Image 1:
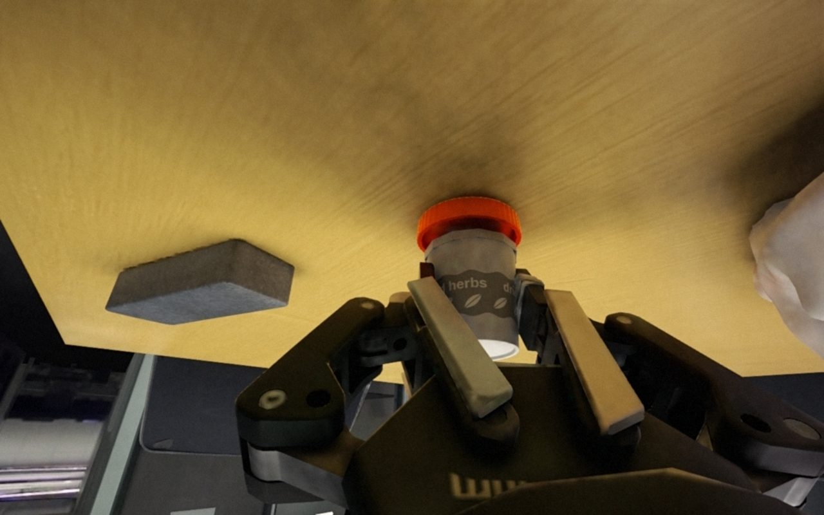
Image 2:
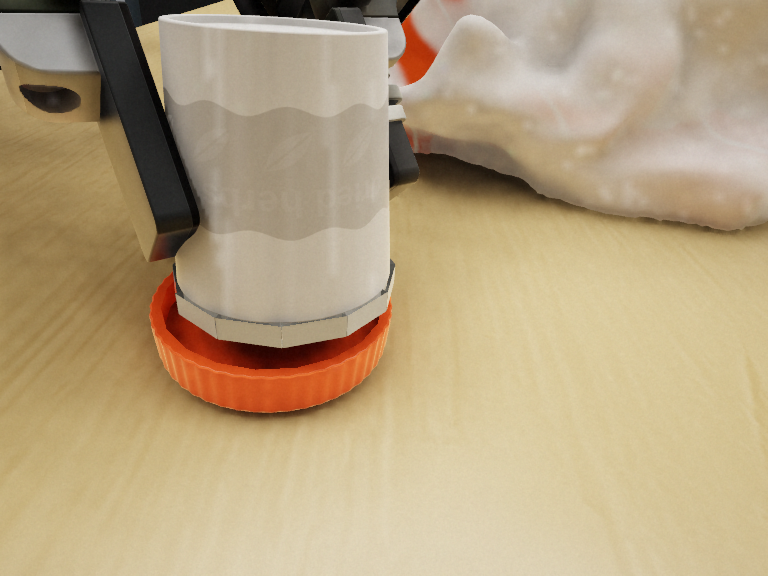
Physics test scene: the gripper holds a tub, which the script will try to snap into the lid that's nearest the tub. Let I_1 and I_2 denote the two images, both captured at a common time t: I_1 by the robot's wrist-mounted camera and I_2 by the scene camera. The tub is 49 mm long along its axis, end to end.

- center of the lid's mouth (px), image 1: (468, 242)
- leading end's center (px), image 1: (469, 253)
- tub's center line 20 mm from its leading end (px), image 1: (472, 290)
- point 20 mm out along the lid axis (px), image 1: (469, 279)
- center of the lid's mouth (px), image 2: (276, 296)
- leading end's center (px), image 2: (287, 283)
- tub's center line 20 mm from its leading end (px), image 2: (284, 193)
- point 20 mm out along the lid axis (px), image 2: (274, 214)
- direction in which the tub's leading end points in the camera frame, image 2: [-0.06, 0.86, 0.50]
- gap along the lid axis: 4.9 mm
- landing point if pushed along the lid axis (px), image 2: (288, 302)
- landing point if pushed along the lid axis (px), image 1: (469, 245)
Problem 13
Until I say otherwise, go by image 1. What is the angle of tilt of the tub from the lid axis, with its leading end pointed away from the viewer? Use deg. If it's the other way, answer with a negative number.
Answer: +4
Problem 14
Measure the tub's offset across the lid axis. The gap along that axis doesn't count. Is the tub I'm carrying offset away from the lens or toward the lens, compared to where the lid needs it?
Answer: It's offset away from the lens.
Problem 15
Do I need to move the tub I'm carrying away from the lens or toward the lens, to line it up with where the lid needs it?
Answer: I need to move it toward the lens.
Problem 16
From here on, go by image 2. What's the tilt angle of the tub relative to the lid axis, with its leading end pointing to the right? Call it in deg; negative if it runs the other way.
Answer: +1
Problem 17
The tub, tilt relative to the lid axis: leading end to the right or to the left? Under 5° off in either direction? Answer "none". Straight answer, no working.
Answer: none
